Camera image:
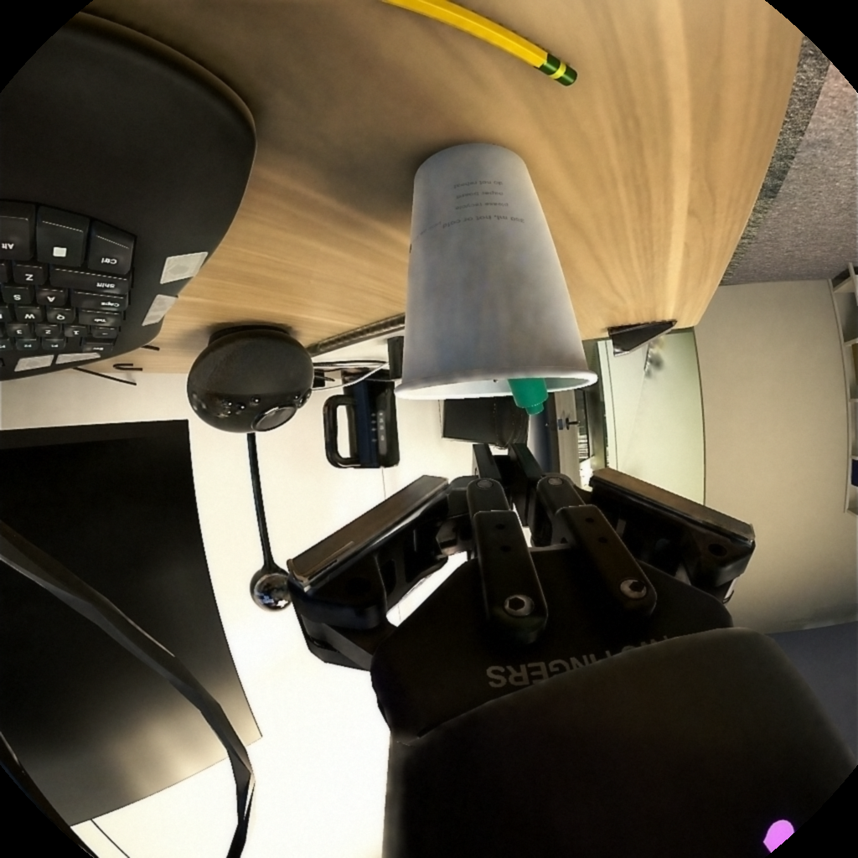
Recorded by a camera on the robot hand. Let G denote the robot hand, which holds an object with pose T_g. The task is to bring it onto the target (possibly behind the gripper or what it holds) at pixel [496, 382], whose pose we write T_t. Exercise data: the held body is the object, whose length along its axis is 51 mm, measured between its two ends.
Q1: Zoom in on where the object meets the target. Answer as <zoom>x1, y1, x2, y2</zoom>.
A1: <zoom>430, 350, 560, 480</zoom>
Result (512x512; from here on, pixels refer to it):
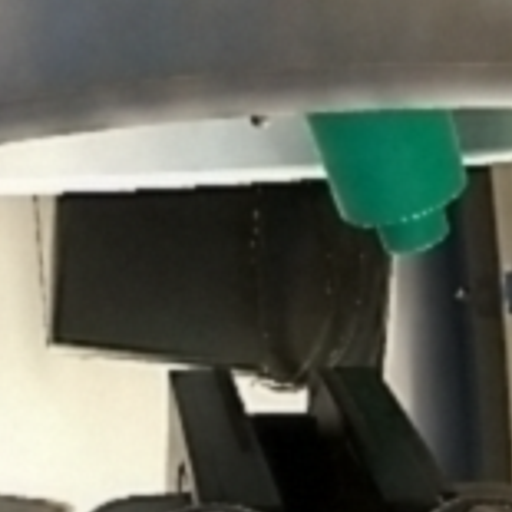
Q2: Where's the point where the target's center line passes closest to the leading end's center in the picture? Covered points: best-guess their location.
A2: [286, 411]
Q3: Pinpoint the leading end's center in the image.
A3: [268, 414]
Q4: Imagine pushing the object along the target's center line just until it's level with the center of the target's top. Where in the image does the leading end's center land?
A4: [244, 127]
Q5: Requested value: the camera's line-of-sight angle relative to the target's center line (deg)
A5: 85°
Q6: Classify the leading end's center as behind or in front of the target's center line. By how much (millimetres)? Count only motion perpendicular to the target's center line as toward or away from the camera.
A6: Can't tell exactly from this view: somewhere between 8.0 mm in front and 9.0 mm behind. I'd look again from closer, or from another side.
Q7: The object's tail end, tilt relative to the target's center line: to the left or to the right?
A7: left
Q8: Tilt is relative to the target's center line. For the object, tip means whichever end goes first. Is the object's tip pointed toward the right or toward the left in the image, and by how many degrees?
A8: Toward the right, 3°
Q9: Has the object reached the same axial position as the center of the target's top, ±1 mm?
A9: no
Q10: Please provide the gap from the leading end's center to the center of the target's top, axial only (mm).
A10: 32.5 mm
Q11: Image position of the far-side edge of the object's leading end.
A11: [268, 412]
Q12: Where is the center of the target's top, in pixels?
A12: [262, 127]
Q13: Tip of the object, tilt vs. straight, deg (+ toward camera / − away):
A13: -4°
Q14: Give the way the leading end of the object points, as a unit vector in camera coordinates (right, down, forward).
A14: [-0.02, -1.00, 0.04]
